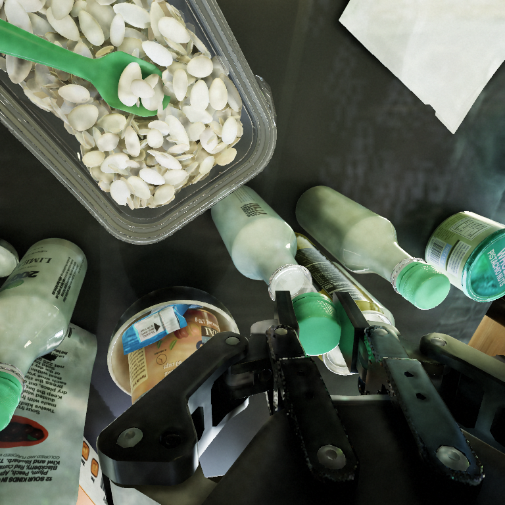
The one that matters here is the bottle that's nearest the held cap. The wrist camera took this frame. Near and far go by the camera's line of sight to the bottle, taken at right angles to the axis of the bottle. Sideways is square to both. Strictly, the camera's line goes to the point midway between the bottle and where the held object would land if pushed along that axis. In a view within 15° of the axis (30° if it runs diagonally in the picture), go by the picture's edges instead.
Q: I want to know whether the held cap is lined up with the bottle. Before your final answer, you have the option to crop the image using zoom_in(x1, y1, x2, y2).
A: zoom_in(260, 240, 360, 340)
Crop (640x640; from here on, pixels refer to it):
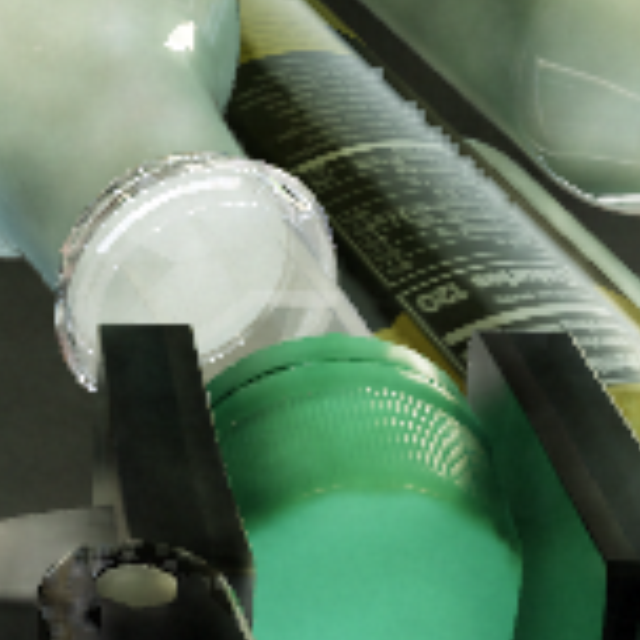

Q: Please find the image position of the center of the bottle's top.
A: (269, 392)

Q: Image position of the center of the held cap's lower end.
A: (322, 463)

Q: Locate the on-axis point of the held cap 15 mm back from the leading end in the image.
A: (353, 589)

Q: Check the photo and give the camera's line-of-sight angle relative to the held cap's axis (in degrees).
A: 38°

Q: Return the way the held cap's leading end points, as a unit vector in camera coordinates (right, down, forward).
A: [0.00, -0.46, 0.89]

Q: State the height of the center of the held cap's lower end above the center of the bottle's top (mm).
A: 11 mm

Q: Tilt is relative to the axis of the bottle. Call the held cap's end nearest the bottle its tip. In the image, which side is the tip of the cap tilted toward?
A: Right

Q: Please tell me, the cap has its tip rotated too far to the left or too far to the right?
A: Too far to the right.

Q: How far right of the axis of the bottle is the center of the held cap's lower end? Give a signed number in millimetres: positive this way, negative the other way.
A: 0
